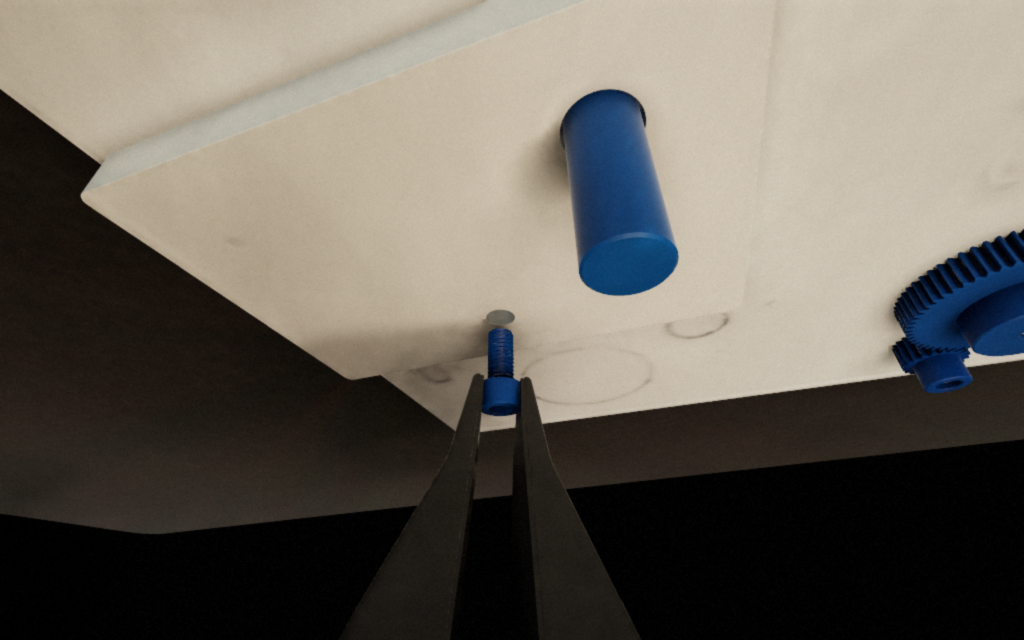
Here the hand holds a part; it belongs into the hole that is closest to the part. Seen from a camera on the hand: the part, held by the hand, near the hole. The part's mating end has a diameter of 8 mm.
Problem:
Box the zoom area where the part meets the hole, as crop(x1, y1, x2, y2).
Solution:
crop(420, 270, 570, 420)
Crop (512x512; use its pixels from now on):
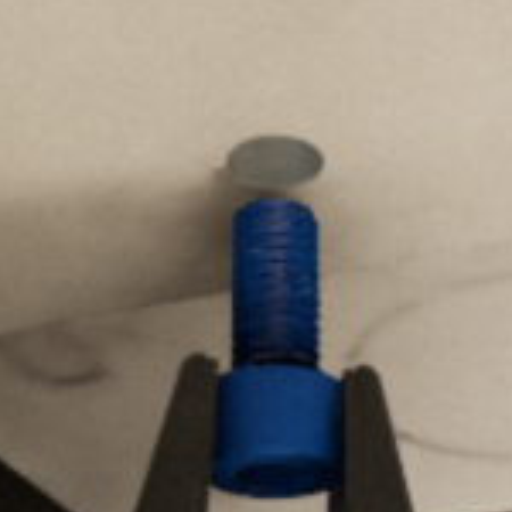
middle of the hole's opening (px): [275, 164]
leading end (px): [276, 218]
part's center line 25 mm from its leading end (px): [275, 475]
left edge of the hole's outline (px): [227, 163]
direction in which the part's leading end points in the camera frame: [-0.01, -0.87, 0.49]
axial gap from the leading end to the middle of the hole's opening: 6.4 mm
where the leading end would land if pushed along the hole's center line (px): [276, 162]
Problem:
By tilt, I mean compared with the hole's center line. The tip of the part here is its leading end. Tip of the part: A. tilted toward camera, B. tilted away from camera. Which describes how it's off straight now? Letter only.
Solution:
A
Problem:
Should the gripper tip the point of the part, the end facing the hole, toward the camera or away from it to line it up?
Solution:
Away from it
